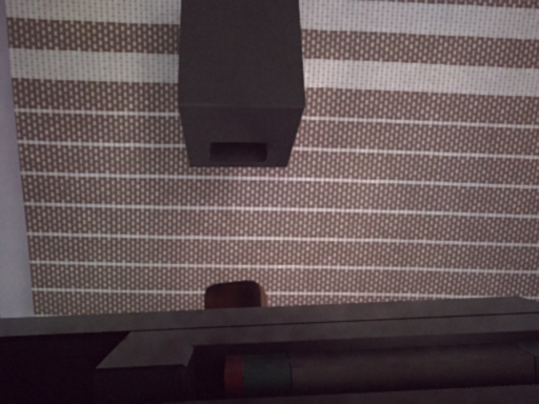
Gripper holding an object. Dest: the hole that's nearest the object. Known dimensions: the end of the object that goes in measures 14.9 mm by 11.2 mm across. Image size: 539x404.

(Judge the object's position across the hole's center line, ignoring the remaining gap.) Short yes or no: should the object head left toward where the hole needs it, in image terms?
No

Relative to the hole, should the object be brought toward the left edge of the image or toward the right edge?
It should be brought toward the right edge.

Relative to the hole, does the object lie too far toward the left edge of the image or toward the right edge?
It lies too far toward the left edge.

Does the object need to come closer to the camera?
Yes.
